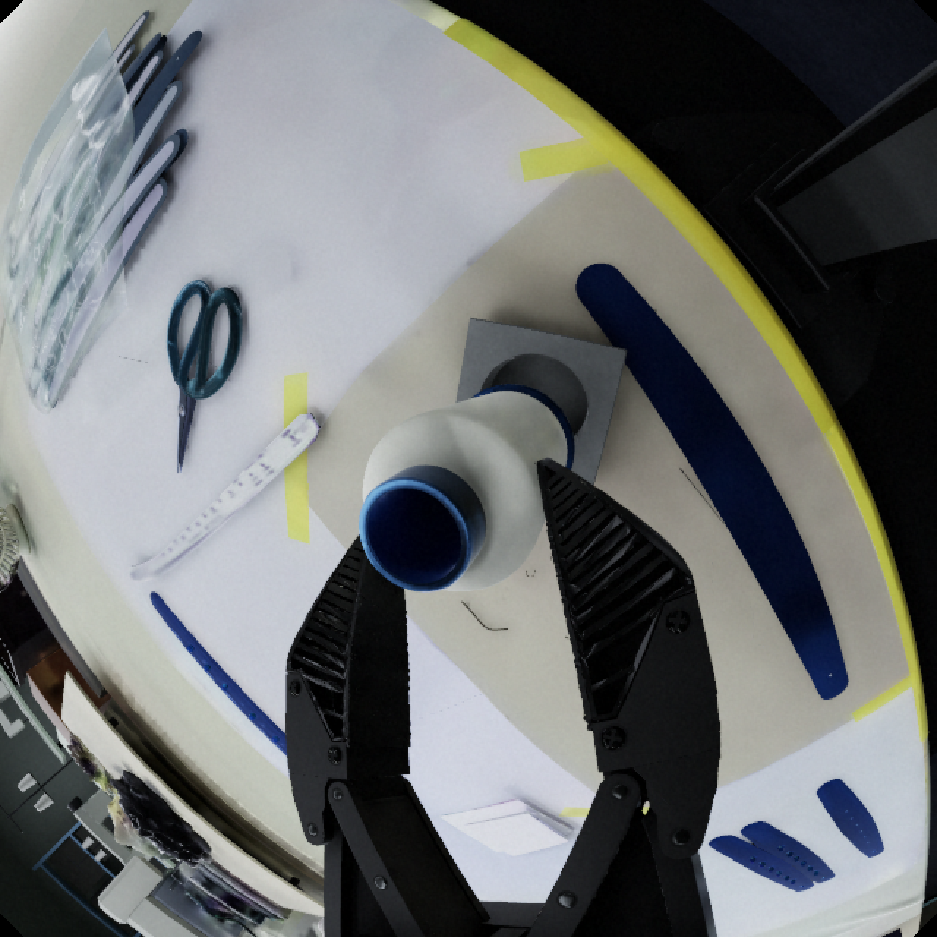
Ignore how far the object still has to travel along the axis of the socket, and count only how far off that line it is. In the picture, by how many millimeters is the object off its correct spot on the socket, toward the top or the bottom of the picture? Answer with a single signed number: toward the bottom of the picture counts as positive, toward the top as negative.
+12.1 mm

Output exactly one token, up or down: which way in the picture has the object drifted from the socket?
down

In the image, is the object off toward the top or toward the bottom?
Bottom

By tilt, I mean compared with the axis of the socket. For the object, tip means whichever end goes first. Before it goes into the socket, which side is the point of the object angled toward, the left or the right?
It's angled toward the right.

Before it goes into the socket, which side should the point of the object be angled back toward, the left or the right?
It should be angled back toward the left.

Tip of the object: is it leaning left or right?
Right.

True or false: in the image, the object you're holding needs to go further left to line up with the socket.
False

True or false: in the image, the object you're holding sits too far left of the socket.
True

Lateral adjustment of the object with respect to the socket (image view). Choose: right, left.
Right

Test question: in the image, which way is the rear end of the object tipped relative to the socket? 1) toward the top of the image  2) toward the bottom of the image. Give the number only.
1

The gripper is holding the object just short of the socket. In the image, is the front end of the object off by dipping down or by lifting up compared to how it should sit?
down
